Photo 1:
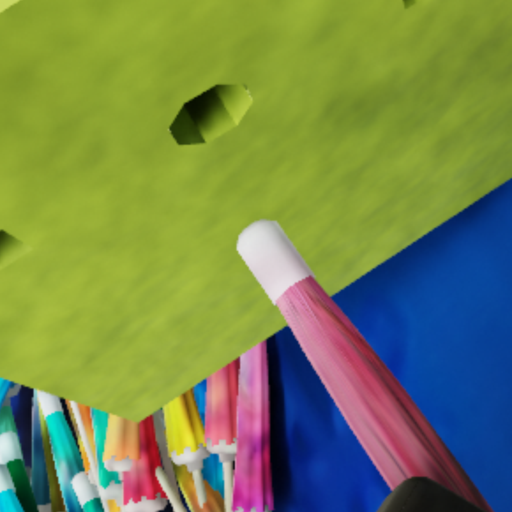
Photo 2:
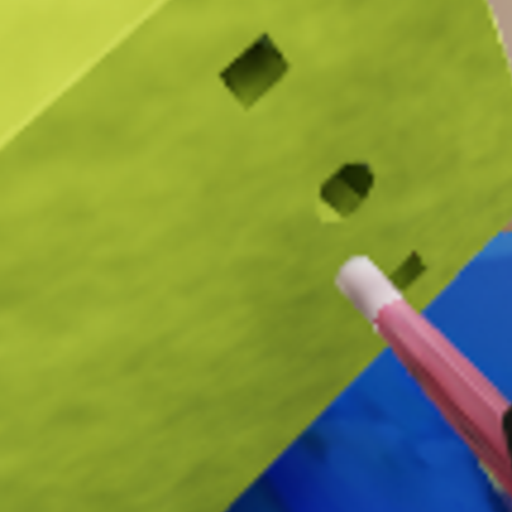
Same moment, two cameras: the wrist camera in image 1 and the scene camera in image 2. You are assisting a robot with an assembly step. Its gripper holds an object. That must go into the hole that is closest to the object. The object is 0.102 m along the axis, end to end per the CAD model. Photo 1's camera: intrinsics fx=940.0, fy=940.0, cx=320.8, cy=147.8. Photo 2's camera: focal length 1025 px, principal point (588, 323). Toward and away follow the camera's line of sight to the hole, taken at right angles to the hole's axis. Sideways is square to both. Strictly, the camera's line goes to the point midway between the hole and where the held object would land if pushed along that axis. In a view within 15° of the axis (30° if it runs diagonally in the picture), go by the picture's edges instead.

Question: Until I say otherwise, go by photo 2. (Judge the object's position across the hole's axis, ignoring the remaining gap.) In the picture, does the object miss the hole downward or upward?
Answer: It misses downward in the picture.

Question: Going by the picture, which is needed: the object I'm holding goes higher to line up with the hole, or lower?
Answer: higher

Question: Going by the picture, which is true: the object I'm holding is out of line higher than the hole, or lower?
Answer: lower

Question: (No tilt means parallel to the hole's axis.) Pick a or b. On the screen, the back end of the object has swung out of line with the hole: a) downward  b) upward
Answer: a

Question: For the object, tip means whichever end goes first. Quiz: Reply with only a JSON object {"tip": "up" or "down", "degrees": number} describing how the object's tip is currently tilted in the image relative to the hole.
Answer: {"tip": "up", "degrees": 5}

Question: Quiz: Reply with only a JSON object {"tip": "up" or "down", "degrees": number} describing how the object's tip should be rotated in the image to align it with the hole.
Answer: {"tip": "down", "degrees": 5}

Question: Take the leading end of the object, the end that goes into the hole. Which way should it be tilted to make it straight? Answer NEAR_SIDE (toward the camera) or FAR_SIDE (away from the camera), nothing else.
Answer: FAR_SIDE

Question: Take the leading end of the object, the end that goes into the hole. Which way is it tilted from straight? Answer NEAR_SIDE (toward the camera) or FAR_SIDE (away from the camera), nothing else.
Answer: NEAR_SIDE

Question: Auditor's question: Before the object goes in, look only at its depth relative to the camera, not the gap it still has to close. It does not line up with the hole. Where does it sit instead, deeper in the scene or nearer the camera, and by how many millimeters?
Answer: Nearer the camera, 4 mm
